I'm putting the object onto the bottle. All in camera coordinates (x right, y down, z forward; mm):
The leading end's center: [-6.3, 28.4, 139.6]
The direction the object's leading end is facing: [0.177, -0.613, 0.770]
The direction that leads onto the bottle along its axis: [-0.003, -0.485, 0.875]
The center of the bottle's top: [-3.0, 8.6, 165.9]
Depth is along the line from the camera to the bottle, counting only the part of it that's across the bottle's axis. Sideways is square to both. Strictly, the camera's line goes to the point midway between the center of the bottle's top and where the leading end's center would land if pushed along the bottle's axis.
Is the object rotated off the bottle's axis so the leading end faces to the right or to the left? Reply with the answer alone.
right

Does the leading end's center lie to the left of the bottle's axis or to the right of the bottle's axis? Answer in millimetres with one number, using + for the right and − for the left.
-3.2

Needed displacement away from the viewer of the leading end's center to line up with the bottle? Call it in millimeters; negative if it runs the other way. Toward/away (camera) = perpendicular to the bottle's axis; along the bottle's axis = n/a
-4.6

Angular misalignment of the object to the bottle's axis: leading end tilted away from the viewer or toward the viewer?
toward
